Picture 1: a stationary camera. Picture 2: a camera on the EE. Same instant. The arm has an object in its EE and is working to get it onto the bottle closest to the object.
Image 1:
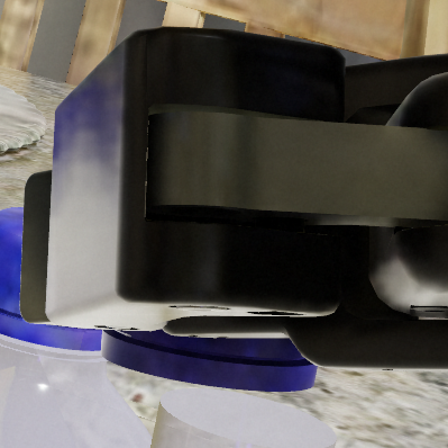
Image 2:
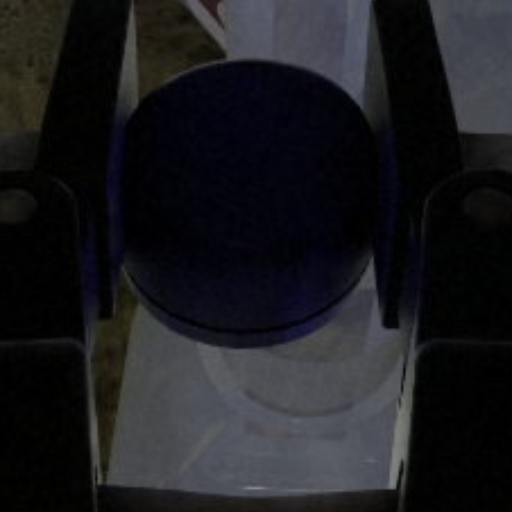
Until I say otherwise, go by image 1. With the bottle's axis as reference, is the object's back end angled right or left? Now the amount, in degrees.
Left, 4°

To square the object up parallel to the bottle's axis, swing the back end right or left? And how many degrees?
Right, 4°

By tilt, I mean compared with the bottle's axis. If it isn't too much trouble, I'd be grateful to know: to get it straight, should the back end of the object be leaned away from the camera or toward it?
Toward

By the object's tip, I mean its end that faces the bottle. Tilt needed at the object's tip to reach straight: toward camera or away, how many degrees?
Away, 5°

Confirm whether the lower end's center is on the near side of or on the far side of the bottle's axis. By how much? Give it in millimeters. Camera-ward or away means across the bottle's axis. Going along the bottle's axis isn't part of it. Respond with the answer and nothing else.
Near side, 5.1 mm
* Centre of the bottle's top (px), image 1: (248, 417)
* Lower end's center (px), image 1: (206, 368)
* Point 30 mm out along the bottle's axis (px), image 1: (294, 217)
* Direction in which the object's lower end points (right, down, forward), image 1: [-0.15, 0.99, 0.08]
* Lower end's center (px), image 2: (246, 243)
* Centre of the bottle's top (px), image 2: (317, 270)
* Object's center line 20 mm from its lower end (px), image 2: (246, 141)
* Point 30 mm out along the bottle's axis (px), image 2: (331, 145)
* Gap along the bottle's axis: 6.8 mm
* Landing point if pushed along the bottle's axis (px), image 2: (246, 267)
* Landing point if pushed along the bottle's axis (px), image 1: (196, 414)
